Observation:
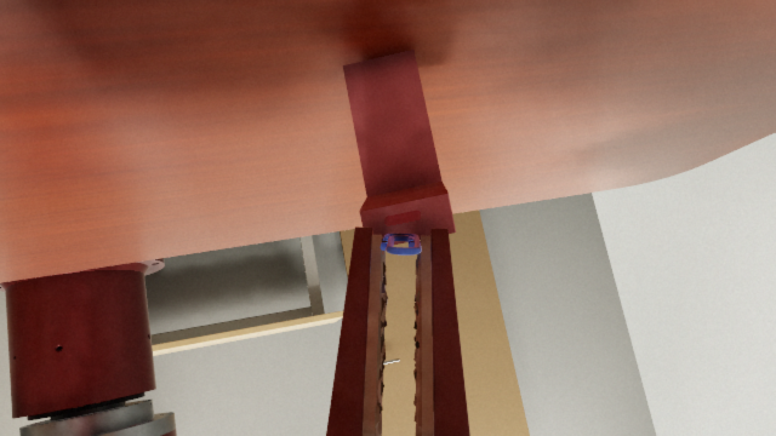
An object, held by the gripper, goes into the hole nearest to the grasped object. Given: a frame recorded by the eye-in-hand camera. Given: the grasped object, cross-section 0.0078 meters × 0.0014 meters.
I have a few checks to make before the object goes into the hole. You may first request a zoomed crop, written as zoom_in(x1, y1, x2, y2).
zoom_in(350, 190, 480, 320)
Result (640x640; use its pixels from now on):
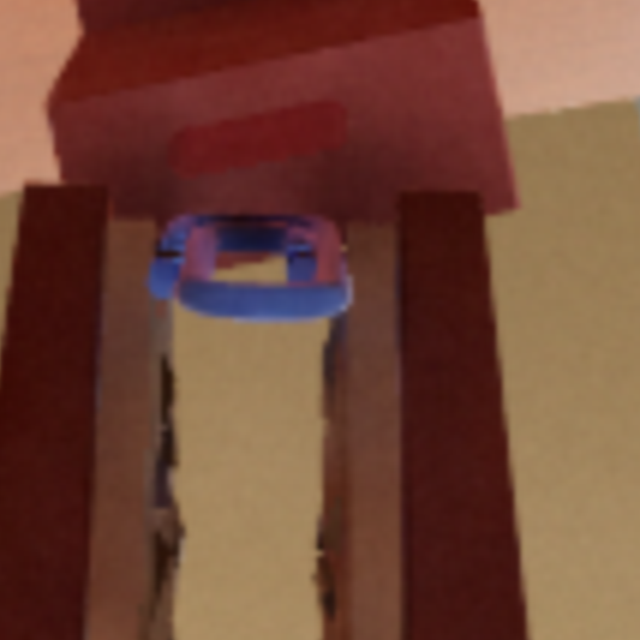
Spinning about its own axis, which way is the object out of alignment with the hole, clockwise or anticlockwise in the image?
It's out clockwise.
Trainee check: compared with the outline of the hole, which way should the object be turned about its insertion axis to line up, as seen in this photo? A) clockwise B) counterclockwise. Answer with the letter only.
B
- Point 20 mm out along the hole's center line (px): (251, 226)
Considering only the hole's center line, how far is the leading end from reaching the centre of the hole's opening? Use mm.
Can't tell exactly when looking along the axis: roughly 0 to 8 mm. A side view would settle it.
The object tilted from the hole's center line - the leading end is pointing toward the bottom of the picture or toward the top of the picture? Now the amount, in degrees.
Down, 6°
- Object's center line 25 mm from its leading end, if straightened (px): (244, 363)
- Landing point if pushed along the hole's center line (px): (254, 211)
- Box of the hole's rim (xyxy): [166, 99, 348, 177]
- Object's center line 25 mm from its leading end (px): (247, 291)
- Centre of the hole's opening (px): (257, 138)
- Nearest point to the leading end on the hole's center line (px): (256, 150)
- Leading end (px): (253, 225)
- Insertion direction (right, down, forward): [0.04, -0.17, 0.98]
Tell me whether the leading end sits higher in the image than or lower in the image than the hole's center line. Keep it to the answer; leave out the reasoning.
Lower
